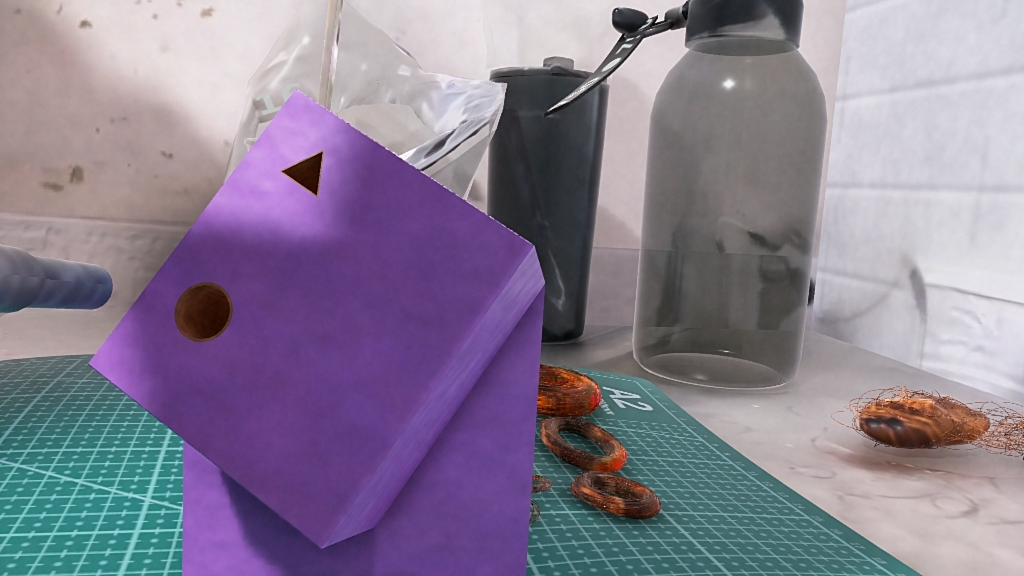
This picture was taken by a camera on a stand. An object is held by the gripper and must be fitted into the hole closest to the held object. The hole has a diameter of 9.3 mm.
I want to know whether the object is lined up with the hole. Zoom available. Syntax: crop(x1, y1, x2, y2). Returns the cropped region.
crop(0, 160, 310, 470)
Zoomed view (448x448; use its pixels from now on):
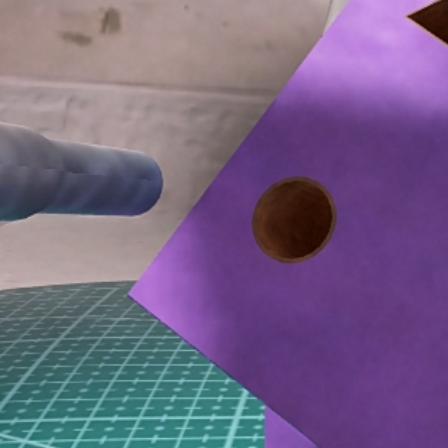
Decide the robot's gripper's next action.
Tilt the object's tail end 7° up in the image and 2° away from the camera, pivoting on its leading end. Shift the object 1.4 mm up in the image and 3.9 mm toward the camera. Then slide it straight in.
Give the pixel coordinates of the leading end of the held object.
(138, 184)
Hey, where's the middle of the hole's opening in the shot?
(294, 219)
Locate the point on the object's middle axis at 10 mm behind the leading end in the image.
(69, 178)
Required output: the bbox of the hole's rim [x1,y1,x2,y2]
[256, 180, 332, 258]
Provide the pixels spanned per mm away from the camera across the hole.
7.9
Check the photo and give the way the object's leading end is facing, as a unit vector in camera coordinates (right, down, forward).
[0.10, 0.05, 0.99]
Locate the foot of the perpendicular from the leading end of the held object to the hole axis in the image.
(178, 181)
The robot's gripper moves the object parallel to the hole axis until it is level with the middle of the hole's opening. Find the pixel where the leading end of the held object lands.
(260, 221)
